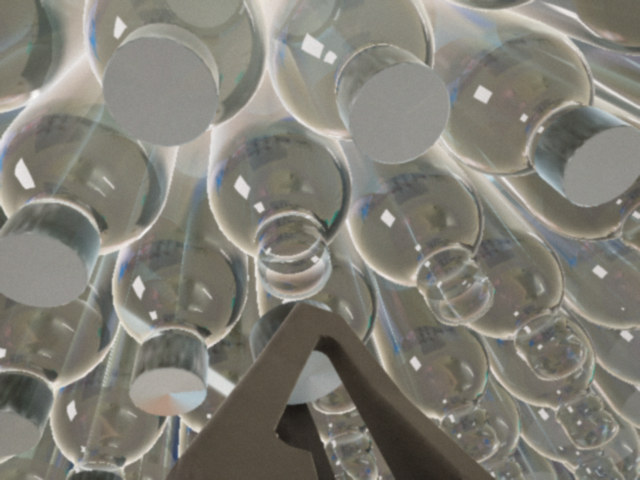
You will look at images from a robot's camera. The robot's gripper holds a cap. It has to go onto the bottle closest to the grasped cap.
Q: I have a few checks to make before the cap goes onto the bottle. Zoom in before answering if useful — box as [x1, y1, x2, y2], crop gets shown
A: [180, 220, 390, 430]
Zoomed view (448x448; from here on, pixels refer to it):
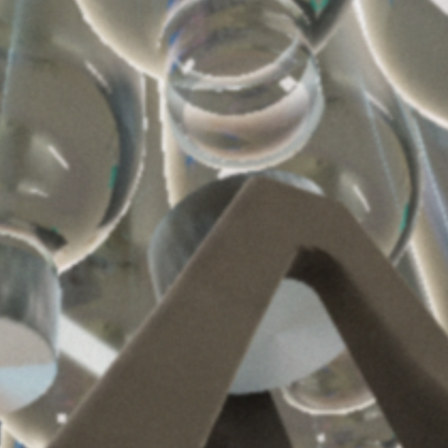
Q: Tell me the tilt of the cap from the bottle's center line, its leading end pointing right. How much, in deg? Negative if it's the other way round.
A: -8
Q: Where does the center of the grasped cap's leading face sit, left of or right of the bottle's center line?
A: Left
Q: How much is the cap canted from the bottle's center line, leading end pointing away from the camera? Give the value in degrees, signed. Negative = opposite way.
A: -5
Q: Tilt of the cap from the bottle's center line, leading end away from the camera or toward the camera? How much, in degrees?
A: 5° toward
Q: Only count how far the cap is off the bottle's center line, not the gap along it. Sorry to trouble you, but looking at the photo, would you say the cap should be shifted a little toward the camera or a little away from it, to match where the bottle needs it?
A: toward
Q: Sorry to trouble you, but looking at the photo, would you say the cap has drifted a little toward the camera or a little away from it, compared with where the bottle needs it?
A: away
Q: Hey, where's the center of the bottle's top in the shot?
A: (247, 112)
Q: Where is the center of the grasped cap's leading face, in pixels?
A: (241, 239)
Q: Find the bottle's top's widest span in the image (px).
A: 157
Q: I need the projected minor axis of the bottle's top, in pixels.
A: 122
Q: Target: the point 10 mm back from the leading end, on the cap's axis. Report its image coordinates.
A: (260, 291)
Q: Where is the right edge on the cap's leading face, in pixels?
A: (331, 212)
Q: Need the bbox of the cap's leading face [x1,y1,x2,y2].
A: [148, 170, 330, 301]
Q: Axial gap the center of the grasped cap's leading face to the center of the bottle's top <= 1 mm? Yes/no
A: No
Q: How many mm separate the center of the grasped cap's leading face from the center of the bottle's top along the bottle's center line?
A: 17.5 mm
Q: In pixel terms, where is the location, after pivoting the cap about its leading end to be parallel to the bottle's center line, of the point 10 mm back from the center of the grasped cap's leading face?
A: (249, 290)
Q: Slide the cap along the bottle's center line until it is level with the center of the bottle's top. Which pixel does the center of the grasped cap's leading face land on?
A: (229, 161)
